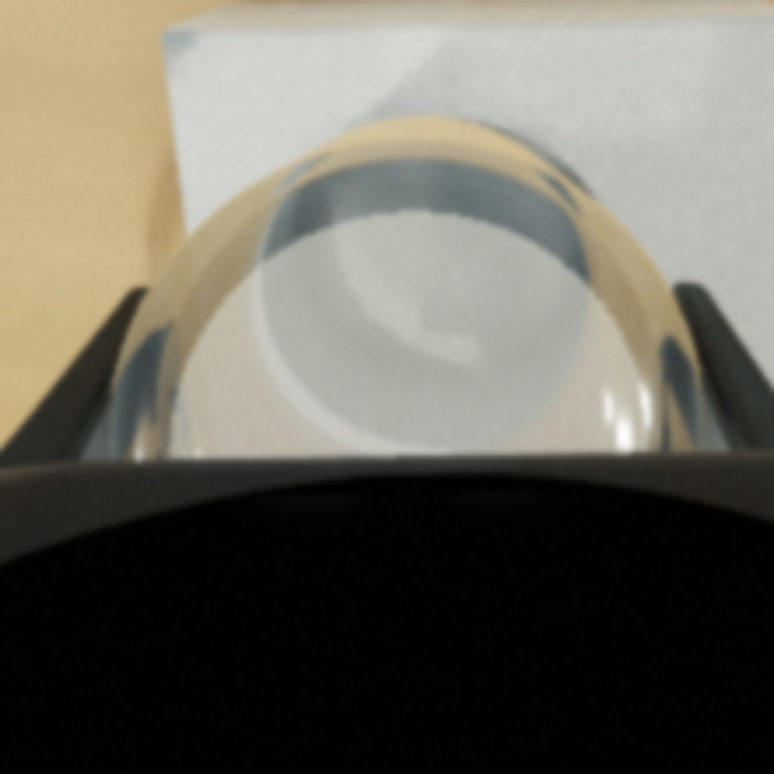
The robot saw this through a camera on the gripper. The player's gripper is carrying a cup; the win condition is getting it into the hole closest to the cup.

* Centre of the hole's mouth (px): [442, 292]
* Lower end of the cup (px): [423, 295]
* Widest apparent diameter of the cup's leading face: 361 px
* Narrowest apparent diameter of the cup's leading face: 352 px
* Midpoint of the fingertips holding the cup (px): [417, 319]
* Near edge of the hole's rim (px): [471, 119]
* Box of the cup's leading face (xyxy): [239, 115, 600, 471]
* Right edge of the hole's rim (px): [618, 319]
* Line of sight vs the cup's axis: 11.1°
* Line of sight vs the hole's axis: 24.5°
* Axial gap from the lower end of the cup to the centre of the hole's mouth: 9.4 mm
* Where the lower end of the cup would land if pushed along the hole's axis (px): [426, 277]

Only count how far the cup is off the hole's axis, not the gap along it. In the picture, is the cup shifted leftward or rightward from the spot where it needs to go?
It's shifted leftward.

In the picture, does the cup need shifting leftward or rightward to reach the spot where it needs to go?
It needs shifting rightward.

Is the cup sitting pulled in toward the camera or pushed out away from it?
Pulled in toward the camera, 2.9 mm.

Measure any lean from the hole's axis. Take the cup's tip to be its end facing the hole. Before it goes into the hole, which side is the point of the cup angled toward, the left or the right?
It's angled toward the left.

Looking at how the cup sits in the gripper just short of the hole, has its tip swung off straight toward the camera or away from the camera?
Its tip has swung 13.8° away from the camera.

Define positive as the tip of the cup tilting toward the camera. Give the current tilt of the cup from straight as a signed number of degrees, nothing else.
-13.8
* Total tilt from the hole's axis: 13.9°
